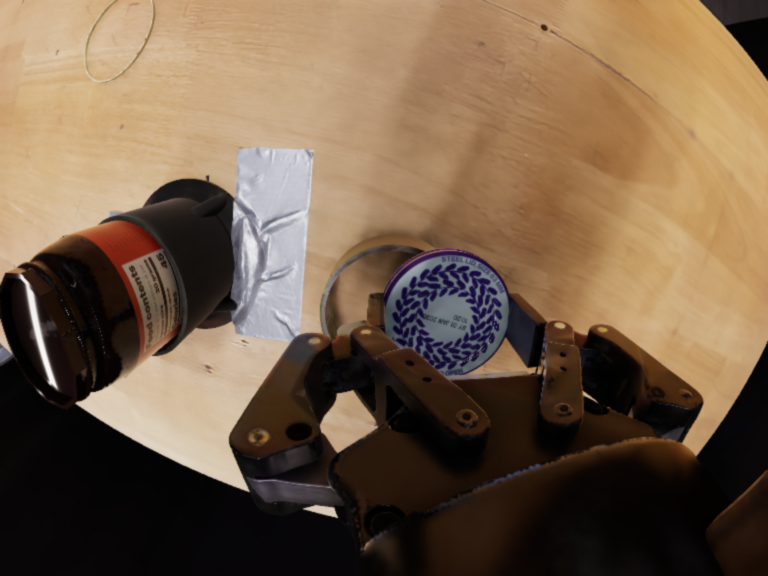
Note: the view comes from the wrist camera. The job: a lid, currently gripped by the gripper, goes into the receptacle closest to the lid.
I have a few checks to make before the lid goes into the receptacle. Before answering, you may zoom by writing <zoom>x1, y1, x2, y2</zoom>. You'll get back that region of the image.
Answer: <zoom>260, 110, 610, 460</zoom>
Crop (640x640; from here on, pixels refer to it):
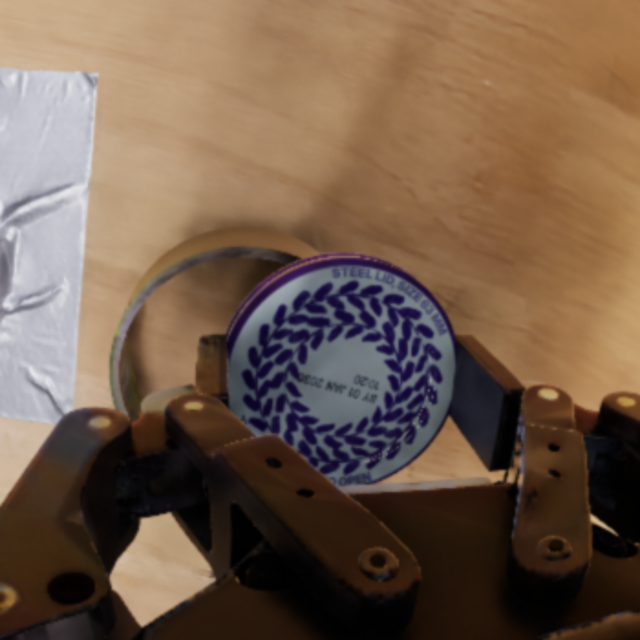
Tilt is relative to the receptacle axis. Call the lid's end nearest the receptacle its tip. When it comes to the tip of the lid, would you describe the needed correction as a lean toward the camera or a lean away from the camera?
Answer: Toward
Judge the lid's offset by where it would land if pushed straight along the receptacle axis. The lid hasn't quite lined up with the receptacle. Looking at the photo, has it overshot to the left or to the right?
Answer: It has overshot to the right.
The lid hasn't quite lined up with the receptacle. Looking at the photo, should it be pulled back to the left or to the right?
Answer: It should be pulled back to the left.
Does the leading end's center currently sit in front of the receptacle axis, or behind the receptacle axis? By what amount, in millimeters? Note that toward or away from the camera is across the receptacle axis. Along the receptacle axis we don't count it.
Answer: In front, 5.6 mm
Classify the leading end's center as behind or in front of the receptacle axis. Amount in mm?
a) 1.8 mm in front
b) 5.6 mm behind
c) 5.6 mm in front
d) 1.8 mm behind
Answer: c
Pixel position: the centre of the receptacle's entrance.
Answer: (242, 380)
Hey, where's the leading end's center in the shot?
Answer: (338, 372)
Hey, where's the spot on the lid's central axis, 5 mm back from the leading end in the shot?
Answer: (342, 378)
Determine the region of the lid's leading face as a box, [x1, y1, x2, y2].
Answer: [217, 251, 451, 479]
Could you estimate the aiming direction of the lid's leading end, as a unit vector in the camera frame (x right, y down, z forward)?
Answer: [-0.02, -0.24, 0.97]
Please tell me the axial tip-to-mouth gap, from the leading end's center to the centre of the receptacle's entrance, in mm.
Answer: 18.3 mm
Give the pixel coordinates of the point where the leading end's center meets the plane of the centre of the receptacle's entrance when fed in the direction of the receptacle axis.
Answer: (329, 348)
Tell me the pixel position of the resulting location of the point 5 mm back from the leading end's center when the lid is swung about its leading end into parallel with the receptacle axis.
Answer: (341, 379)
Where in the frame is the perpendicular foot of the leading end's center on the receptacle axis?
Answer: (242, 407)
